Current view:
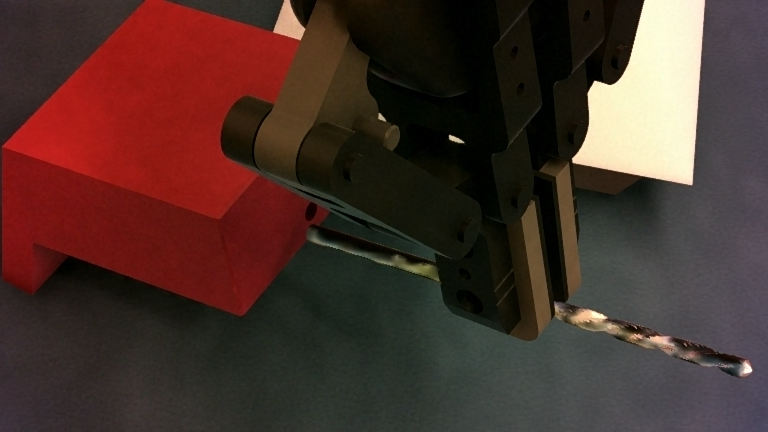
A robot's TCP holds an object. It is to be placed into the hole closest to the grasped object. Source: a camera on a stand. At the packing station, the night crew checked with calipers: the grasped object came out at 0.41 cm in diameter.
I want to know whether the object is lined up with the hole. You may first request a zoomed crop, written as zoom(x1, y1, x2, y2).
zoom(210, 140, 430, 360)
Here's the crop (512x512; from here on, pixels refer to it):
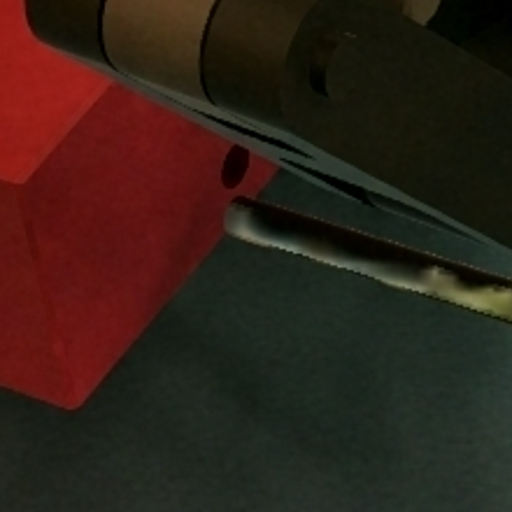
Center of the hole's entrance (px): [235, 165]
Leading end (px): [237, 215]
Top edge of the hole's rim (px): [243, 141]
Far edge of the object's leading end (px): [248, 219]
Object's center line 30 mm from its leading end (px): [491, 295]
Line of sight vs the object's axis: 56°
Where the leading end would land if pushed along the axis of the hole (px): [204, 204]
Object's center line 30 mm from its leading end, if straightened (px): [503, 303]

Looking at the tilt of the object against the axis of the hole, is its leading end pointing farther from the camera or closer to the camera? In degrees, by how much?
Farther, 5°

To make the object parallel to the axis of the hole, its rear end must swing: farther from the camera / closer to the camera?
Farther

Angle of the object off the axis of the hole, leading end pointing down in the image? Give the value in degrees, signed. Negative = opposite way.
1

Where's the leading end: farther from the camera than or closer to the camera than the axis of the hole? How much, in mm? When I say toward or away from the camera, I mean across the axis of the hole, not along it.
Closer, 3.4 mm

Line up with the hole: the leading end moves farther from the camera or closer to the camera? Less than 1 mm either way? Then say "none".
Farther
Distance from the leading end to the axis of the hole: 5.7 mm
